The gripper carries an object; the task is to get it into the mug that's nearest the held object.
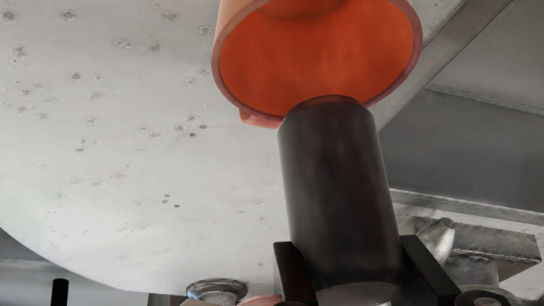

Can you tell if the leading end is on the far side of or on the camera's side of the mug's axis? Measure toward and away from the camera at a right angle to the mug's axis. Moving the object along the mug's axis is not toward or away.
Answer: Far side
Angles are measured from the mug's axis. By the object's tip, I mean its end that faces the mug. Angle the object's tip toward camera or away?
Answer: away
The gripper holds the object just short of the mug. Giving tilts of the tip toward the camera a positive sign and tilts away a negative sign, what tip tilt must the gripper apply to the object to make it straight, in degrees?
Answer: -1.5°
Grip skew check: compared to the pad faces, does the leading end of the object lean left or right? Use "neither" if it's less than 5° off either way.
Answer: neither
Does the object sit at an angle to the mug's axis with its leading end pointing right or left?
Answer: Left
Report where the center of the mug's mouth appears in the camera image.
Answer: (315, 63)
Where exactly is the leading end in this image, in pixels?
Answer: (323, 119)
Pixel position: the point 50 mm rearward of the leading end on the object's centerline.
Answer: (350, 279)
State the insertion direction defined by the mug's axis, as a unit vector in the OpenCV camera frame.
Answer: [-0.03, -0.89, 0.46]
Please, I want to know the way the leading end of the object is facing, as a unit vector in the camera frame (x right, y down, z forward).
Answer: [-0.06, -0.90, 0.44]
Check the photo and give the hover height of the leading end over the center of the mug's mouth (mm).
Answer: 6.9 mm
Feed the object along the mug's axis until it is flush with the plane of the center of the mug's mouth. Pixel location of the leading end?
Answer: (320, 100)
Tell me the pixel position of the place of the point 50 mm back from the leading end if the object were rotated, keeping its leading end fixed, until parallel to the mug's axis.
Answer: (344, 278)
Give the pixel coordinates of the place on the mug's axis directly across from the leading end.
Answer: (317, 83)
